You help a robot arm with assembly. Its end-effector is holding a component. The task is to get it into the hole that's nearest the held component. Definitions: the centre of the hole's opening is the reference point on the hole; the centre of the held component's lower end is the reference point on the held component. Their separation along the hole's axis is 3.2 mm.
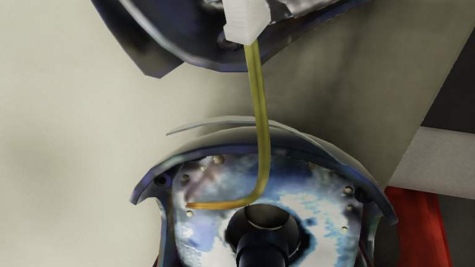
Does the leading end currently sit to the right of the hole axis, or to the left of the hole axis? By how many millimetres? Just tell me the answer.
0.4 mm right
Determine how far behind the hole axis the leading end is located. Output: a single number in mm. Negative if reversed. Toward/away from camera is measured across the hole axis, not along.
2.5
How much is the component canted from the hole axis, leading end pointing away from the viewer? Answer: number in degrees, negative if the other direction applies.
-2
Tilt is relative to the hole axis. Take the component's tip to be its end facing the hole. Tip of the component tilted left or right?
Left
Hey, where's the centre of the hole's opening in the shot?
(263, 235)
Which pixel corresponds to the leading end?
(262, 248)
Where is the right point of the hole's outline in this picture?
(300, 241)
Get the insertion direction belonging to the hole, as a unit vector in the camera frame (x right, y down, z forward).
[0.14, -0.39, 0.91]
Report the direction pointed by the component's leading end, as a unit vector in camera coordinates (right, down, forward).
[0.09, -0.43, 0.90]
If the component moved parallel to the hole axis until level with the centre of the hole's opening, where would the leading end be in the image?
(263, 242)
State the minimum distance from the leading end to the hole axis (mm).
2.6
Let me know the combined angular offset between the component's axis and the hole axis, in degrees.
4
